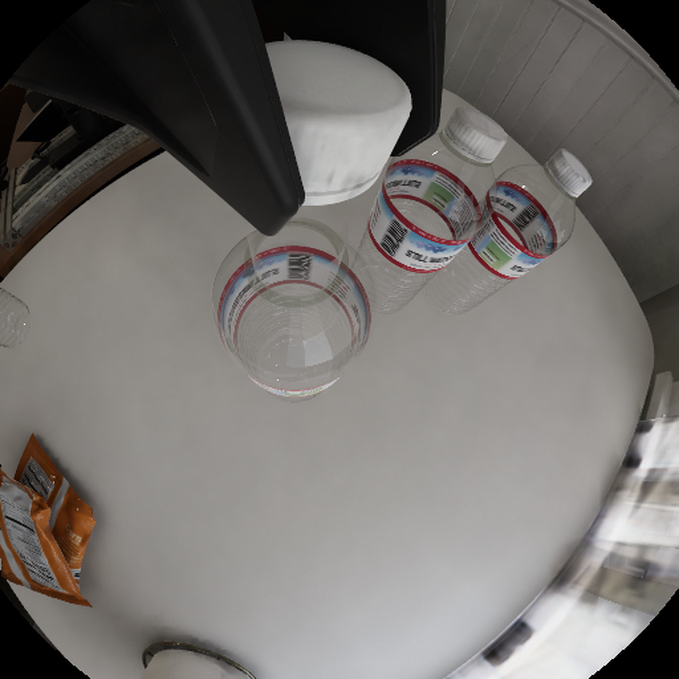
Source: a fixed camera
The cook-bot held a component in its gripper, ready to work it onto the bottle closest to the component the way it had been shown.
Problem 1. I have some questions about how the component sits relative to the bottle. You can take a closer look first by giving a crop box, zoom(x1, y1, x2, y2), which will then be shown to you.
zoom(110, 0, 490, 380)
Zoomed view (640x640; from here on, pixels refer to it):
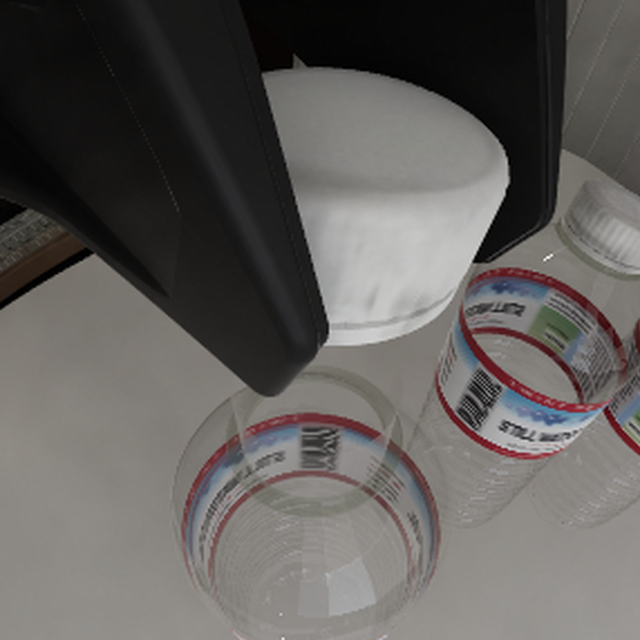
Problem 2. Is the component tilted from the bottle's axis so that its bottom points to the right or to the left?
left
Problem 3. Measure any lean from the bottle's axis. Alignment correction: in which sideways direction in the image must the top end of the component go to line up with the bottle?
Left
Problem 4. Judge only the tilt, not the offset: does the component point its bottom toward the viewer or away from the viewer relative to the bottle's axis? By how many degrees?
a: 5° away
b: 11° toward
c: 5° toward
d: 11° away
a
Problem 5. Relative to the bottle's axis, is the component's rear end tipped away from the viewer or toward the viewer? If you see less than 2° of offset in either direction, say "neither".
toward
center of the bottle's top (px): [314, 431]
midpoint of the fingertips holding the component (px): [434, 286]
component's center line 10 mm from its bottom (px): [340, 161]
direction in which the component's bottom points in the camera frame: [-0.21, 0.19, 0.96]
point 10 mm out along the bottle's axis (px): [315, 396]
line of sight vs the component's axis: 50°
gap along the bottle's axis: 38.4 mm
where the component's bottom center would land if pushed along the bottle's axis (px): [316, 430]
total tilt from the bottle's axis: 6°
